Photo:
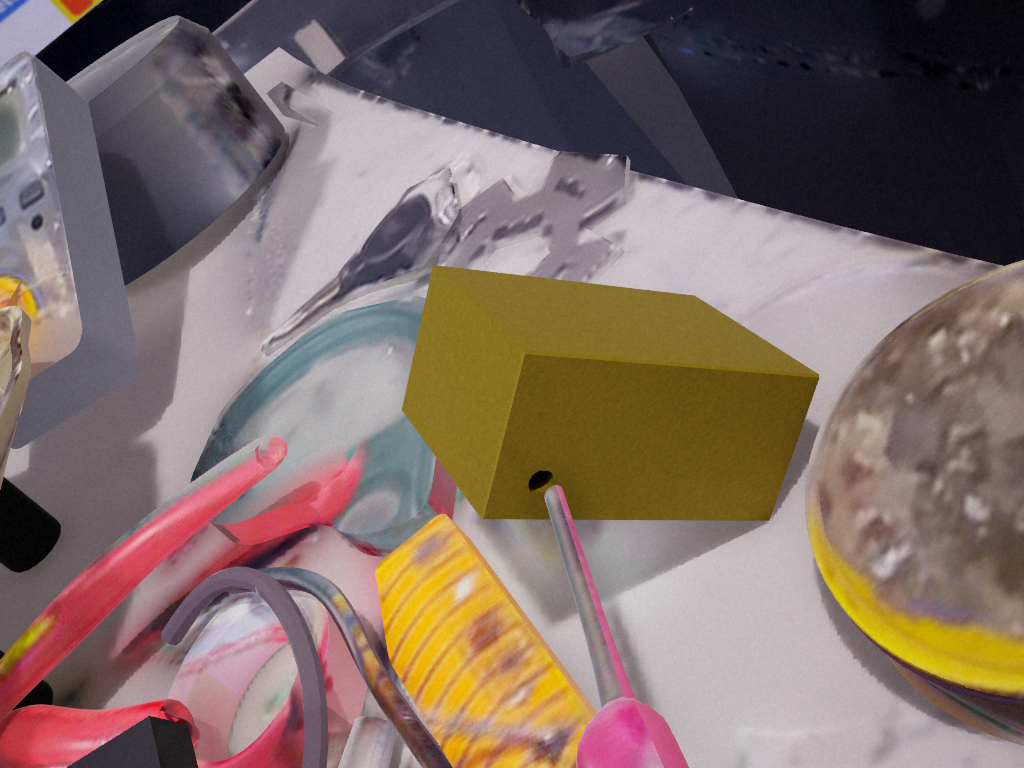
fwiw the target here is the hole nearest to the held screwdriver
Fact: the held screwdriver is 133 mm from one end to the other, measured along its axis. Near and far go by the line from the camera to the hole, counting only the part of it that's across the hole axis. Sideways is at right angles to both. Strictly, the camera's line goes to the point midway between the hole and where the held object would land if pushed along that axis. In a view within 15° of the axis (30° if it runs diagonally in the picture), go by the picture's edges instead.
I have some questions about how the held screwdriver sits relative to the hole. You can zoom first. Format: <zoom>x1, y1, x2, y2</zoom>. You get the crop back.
<zoom>460, 420, 640, 600</zoom>
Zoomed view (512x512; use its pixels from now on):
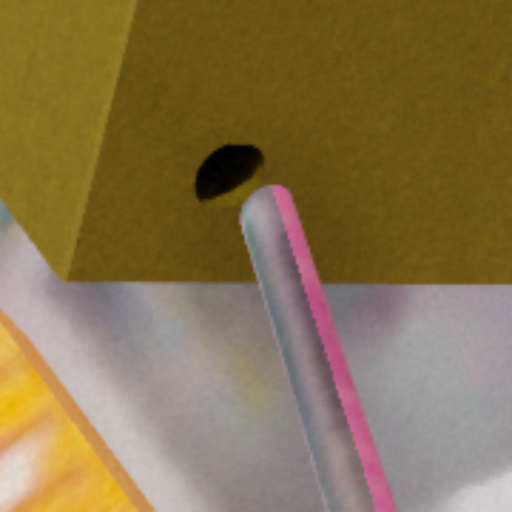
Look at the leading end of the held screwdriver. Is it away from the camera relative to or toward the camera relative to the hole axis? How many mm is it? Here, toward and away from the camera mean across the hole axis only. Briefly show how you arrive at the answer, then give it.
Leading end at x=265, y=208, hole at x=230, y=175
Gap along the axis ≈ 5.1 mm
Pushed straight in, it lands at x=233, y=171
Its miss has a component of 1.2 px toward the camera
Scale that way ≈ 11.75 px/mm
Offset = 1.2 / 11.75 = 0.1 mm
Final answer: toward, 0.1 mm
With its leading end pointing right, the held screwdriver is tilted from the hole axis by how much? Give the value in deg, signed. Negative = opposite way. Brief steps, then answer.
Leading end at x=265, y=208
20 mm back along its center line: x=334, y=401
If it were straight, that would be at x=405, y=368
The difference has a component of 74.8 px left
At about 16.69 px/mm, that's 74.8 / 16.69 = 4.5 mm
Its tail end leans asin(4.5 / 20) = 13° that way, so its leading end points right
Final answer: 13
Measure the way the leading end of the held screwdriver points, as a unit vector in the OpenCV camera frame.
[-0.18, -0.49, 0.85]
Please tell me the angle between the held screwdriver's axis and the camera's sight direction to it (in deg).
38 degrees
